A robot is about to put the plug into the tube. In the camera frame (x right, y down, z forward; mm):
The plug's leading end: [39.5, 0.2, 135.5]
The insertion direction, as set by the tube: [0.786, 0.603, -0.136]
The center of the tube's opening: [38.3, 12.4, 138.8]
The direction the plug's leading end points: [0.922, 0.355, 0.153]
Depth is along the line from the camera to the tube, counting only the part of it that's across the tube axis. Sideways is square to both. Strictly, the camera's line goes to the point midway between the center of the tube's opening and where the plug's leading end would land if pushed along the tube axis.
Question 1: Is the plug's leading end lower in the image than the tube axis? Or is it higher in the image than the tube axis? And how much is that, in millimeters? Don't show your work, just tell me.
higher, 10.9 mm
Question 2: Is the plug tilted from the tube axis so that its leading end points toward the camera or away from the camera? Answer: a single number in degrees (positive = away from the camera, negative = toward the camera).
19
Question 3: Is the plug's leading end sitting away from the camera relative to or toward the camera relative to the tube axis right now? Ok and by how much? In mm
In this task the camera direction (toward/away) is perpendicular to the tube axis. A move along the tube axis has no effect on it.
toward, 2.8 mm
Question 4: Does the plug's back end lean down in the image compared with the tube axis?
yes
